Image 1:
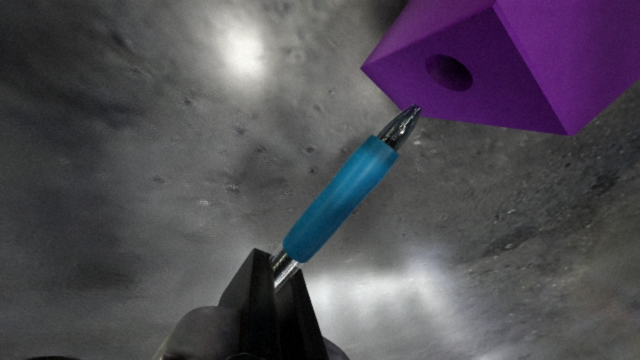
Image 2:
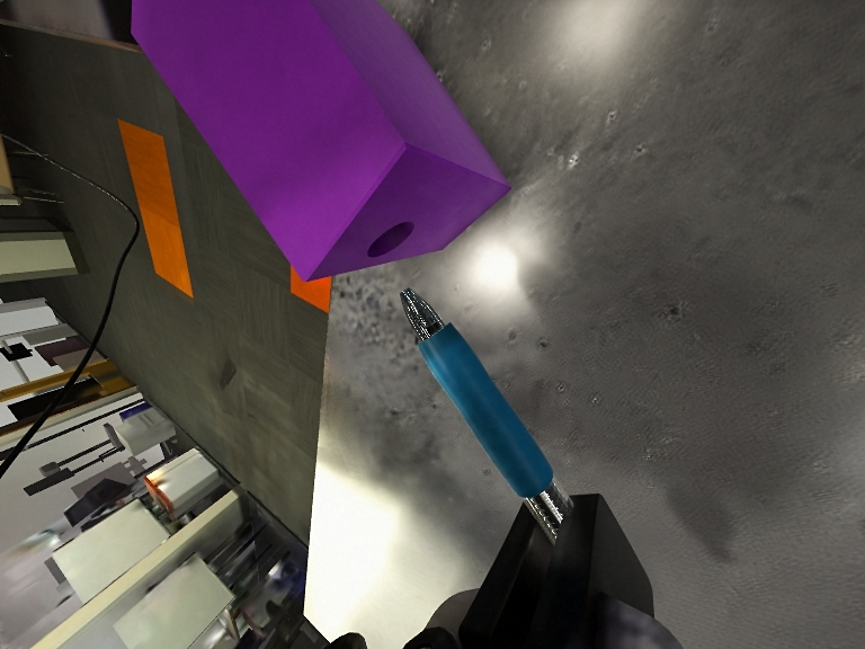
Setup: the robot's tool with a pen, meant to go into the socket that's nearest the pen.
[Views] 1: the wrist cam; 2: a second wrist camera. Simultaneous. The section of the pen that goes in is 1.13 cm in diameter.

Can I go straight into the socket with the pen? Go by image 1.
Not yet. Shift the pen 4.7 mm farther from the camera. Then slide it straight in.
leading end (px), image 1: [417, 107]
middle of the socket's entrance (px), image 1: [447, 73]
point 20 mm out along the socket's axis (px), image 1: [394, 134]
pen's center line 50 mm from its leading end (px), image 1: [304, 240]
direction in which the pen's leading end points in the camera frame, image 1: [0.60, -0.76, -0.23]
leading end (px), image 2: [404, 290]
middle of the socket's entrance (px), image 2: [391, 240]
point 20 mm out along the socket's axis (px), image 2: [437, 308]
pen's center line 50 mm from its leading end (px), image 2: [523, 464]
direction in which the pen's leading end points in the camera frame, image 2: [-0.56, -0.83, -0.01]
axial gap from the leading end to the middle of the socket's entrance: 12.2 mm
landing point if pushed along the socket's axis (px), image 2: [375, 247]
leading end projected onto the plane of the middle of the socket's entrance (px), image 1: [454, 64]
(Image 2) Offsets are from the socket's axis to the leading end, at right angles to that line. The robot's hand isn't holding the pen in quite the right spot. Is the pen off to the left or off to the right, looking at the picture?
It's off to the left.
